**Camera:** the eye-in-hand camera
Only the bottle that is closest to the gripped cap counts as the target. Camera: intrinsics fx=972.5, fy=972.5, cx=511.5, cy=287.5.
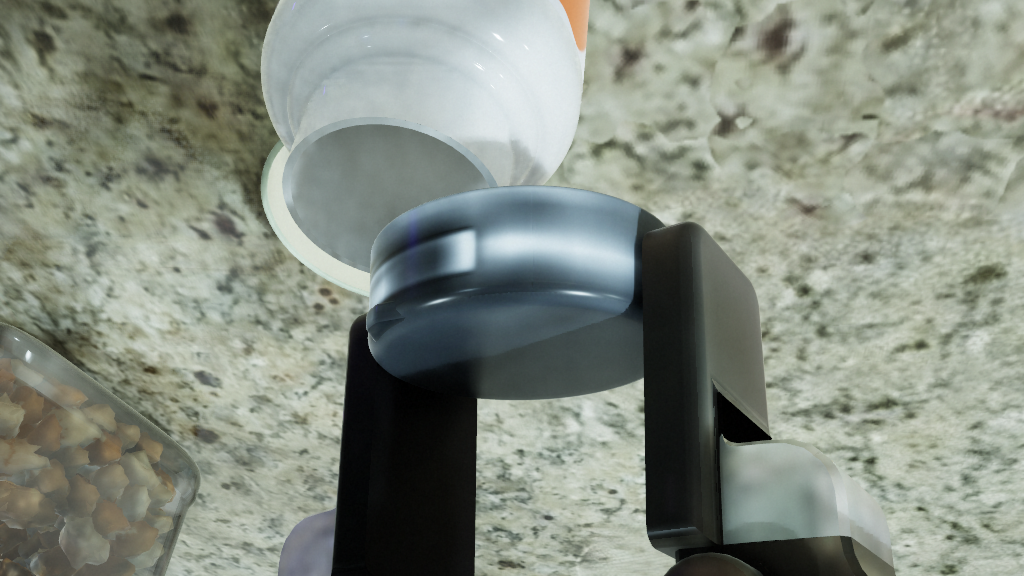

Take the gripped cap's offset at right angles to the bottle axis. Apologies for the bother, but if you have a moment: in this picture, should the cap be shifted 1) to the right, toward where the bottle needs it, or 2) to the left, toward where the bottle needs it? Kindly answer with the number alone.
2

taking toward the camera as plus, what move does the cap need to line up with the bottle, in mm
-4 mm

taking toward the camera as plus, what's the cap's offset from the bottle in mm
+4 mm

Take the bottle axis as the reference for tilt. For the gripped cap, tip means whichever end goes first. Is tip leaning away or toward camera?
toward

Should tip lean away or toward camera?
away

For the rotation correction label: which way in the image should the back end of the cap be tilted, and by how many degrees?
Left, 9°
